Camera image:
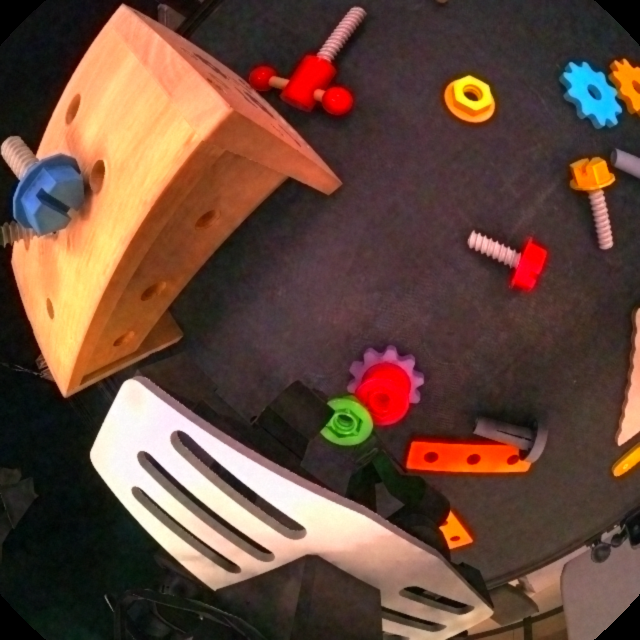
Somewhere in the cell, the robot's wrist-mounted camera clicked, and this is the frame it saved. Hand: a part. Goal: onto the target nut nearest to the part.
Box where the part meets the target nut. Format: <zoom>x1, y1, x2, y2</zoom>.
<zoom>260, 320, 460, 520</zoom>
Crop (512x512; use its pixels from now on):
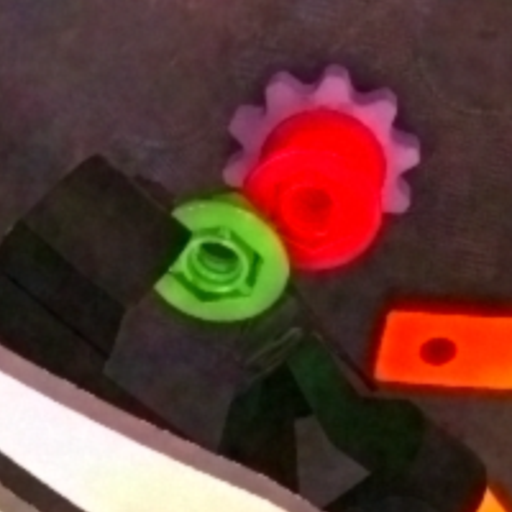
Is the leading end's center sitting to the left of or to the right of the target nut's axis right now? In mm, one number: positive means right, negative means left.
-18
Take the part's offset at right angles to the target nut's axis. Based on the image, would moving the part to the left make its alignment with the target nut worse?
Yes
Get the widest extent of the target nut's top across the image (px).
144 px
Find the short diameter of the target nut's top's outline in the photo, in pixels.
122 px
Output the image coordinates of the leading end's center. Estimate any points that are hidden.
(223, 236)
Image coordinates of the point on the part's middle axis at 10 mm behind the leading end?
(216, 259)
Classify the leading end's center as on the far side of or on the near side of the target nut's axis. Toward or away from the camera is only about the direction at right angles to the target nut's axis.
Far side
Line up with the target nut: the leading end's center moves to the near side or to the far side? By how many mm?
Near side, 12 mm
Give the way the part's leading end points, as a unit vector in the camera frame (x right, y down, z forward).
[0.26, -0.26, 0.93]
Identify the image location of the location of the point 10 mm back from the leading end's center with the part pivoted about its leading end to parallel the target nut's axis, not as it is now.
(214, 259)
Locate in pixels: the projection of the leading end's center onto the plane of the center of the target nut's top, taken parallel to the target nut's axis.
(226, 231)
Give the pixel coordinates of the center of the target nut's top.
(309, 212)
